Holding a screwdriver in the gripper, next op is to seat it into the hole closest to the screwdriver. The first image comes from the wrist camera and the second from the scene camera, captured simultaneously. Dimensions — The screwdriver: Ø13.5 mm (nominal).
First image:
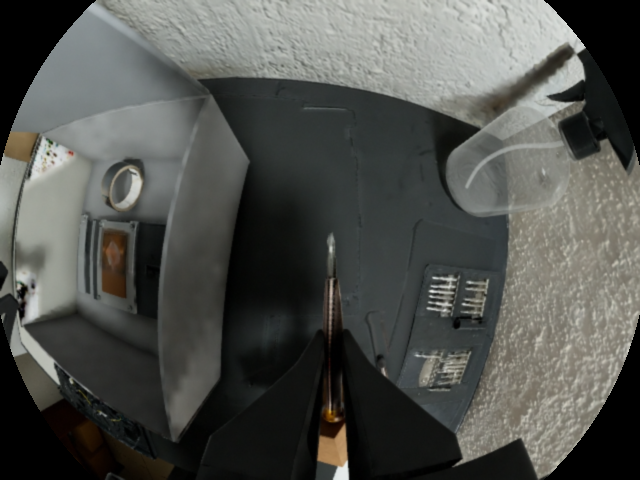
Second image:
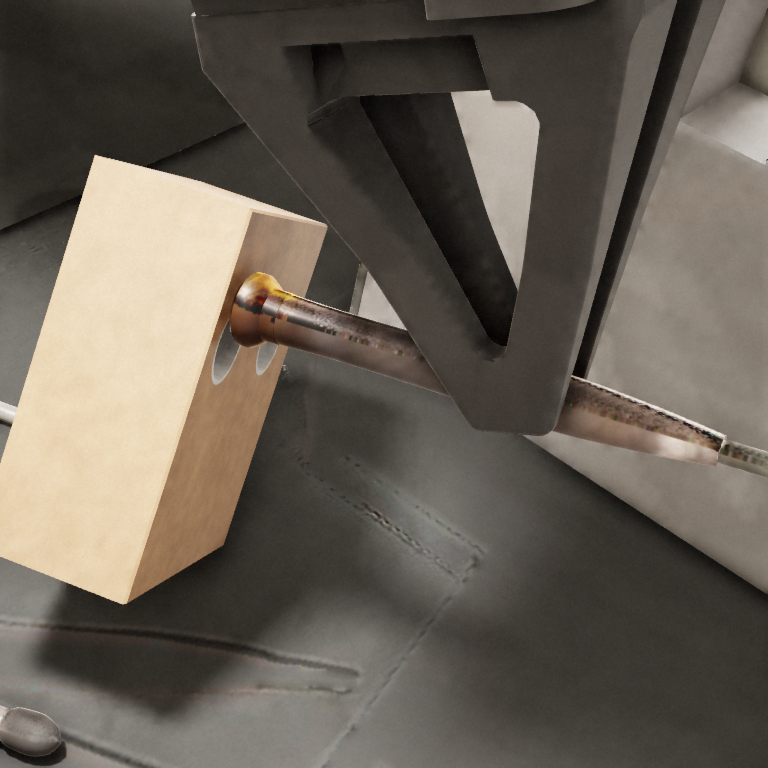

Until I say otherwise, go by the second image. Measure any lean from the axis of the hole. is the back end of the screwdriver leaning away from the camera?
no

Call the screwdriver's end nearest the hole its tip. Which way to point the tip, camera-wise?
Toward the camera.

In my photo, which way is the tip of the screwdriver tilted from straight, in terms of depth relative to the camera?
Away from the camera

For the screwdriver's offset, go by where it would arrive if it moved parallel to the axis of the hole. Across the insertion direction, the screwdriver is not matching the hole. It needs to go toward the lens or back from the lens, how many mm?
Back from the lens, 5.0 mm.

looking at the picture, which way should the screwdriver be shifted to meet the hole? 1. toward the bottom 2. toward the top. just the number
1

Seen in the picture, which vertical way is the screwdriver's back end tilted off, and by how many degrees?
Up, 2°

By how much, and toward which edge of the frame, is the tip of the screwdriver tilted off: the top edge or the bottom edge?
2° toward the bottom edge

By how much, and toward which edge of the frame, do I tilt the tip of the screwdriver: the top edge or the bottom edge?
2° toward the top edge
